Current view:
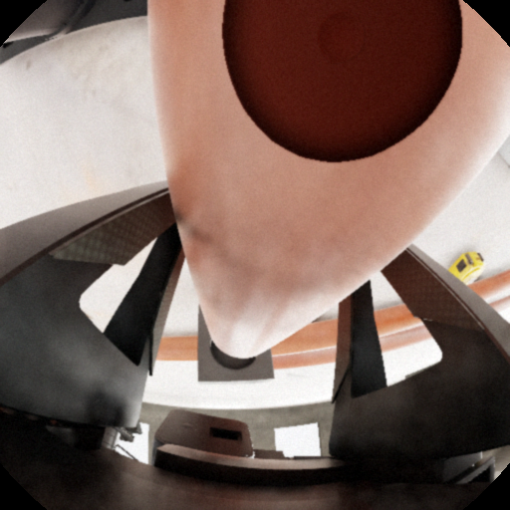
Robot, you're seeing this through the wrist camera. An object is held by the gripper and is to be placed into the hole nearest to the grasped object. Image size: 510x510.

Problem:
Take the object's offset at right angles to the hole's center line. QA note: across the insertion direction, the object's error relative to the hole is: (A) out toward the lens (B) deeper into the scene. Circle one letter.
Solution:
A
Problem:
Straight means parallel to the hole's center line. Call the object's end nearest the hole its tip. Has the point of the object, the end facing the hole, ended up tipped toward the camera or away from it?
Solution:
Away from it
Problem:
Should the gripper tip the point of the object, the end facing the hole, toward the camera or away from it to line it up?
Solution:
Toward the camera
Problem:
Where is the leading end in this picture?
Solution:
(242, 324)
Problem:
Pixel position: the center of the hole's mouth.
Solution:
(234, 345)
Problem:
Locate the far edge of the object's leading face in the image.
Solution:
(252, 293)
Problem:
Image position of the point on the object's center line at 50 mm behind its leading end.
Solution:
(249, 306)
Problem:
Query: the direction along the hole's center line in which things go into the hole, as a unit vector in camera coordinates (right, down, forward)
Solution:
[-0.17, 0.64, 0.75]
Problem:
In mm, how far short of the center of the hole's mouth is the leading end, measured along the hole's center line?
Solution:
Can't tell exactly from this far: probably 90 to 120 mm. A closer look would help.
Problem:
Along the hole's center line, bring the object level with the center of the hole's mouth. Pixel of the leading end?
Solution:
(232, 354)
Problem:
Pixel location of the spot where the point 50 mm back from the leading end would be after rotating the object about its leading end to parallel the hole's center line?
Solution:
(252, 294)
